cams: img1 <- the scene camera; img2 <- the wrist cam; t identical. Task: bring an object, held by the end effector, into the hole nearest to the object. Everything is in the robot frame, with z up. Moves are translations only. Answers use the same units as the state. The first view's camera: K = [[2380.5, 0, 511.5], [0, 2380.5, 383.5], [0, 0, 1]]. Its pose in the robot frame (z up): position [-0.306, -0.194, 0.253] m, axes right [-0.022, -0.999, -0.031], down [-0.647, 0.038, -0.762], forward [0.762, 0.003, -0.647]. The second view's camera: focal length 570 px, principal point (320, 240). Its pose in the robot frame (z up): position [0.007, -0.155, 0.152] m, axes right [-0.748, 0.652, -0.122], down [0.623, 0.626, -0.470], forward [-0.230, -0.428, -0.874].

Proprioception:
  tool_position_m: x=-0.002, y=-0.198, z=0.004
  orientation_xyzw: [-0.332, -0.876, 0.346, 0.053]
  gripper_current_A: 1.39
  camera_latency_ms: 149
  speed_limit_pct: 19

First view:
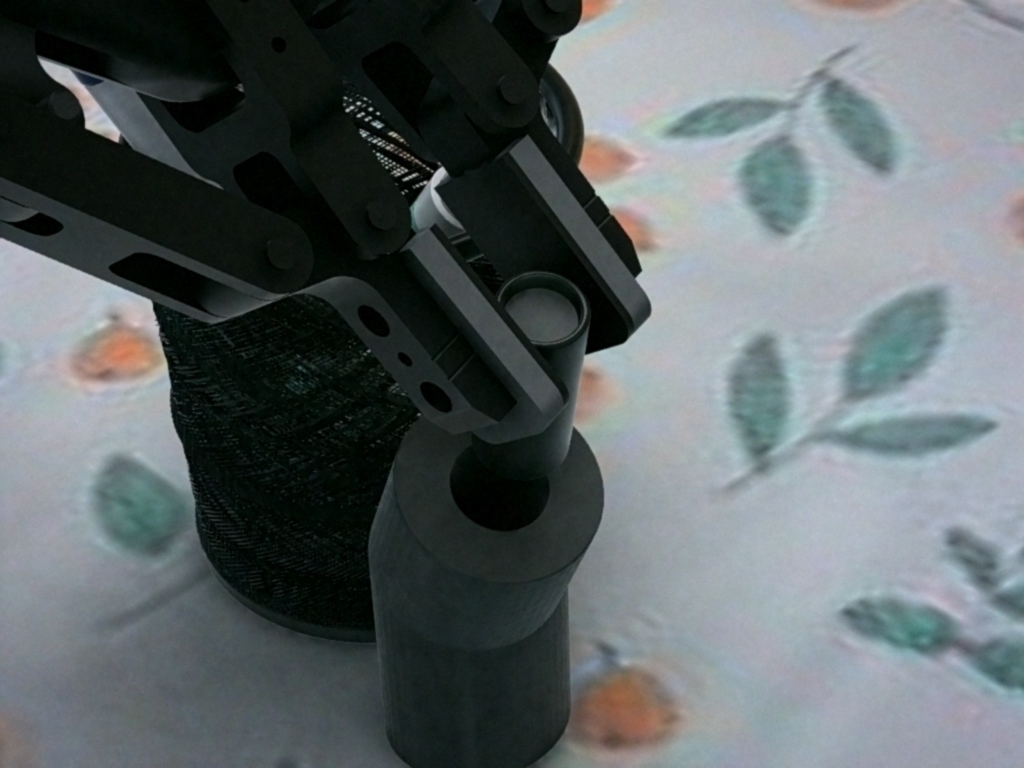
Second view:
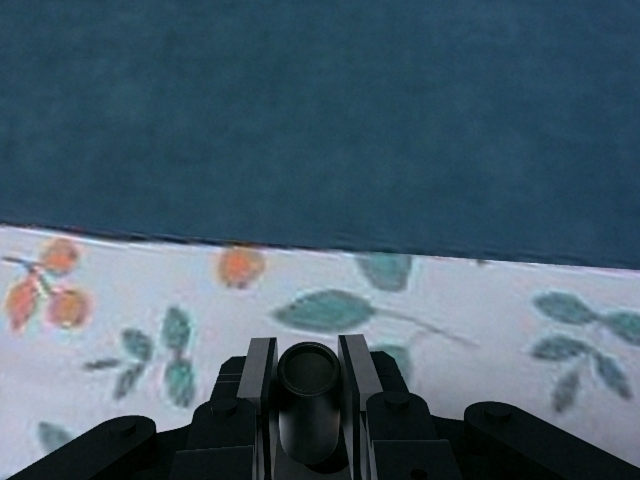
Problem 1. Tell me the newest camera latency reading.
149 ms
